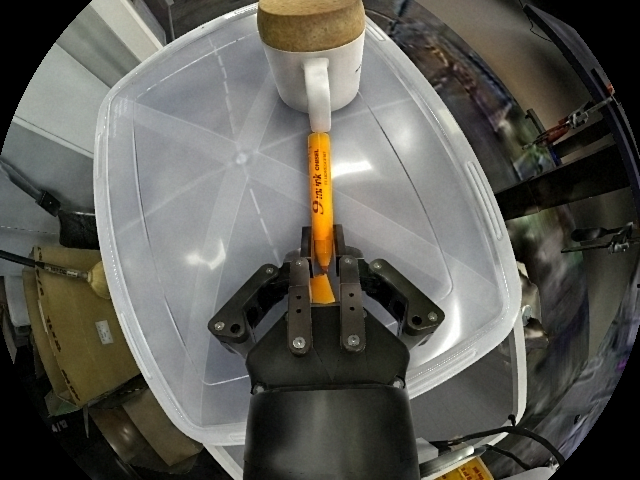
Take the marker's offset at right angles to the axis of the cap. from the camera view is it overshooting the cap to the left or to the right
to the right
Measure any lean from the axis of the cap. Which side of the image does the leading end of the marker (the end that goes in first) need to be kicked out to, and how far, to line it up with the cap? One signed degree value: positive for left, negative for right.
-13°
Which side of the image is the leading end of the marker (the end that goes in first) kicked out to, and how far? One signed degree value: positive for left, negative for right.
13°
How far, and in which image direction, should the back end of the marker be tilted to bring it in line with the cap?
13° to the left
